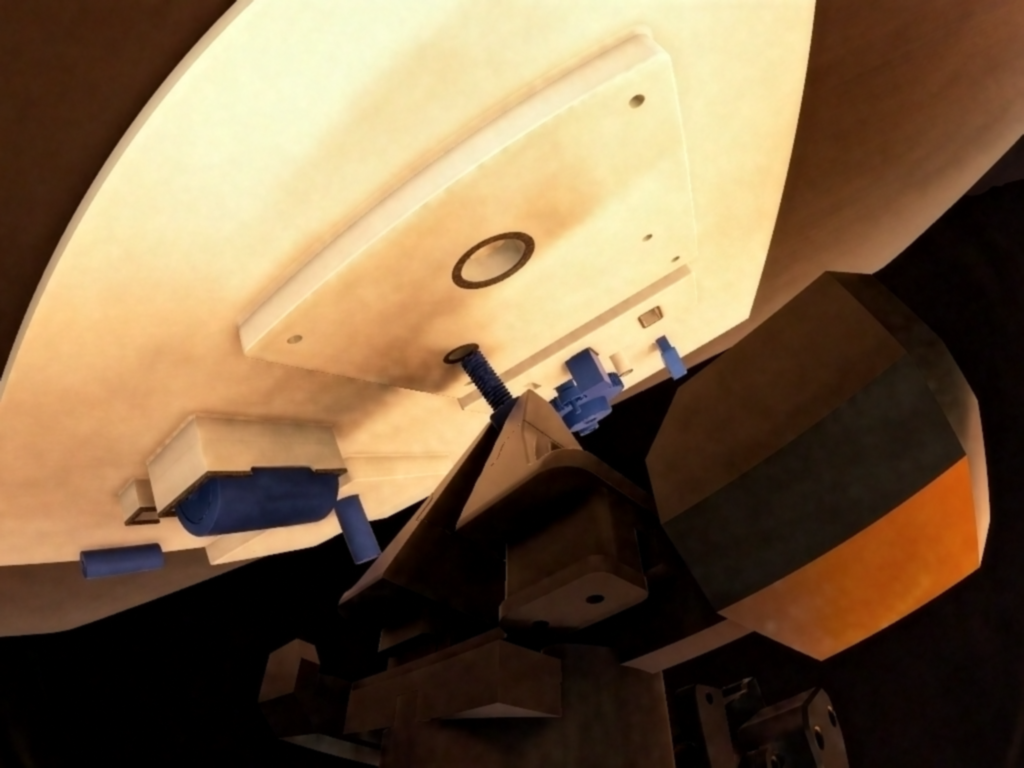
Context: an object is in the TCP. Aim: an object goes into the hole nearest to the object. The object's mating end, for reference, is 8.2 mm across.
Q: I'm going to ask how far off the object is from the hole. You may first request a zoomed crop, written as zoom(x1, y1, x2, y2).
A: zoom(410, 310, 520, 420)
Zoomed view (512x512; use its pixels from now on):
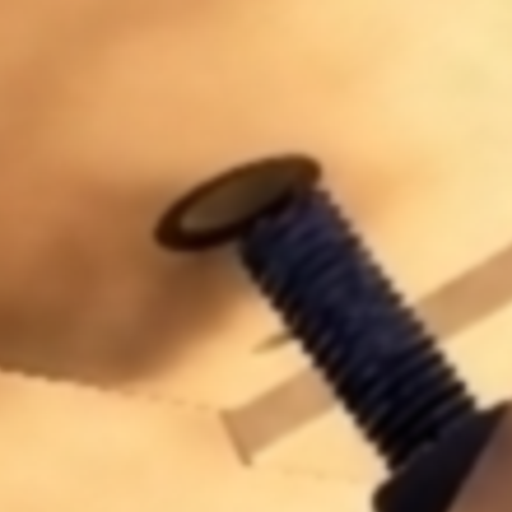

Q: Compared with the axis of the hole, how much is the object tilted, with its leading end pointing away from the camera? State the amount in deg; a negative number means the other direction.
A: -6.1

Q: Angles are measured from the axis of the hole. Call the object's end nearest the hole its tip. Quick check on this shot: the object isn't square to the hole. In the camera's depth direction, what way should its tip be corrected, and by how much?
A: Away from the camera, 6.1°

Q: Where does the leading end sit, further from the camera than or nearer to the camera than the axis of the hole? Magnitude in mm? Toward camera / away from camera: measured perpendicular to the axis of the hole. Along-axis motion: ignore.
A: further, 2 mm
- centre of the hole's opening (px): (238, 204)
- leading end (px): (280, 221)
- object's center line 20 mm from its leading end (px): (442, 452)
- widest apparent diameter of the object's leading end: 115 px
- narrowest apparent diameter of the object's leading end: 29 px
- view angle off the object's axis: 75.5 degrees
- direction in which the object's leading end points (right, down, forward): [-0.57, -0.80, 0.16]
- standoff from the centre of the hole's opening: 2 mm
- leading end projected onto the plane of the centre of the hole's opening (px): (270, 199)
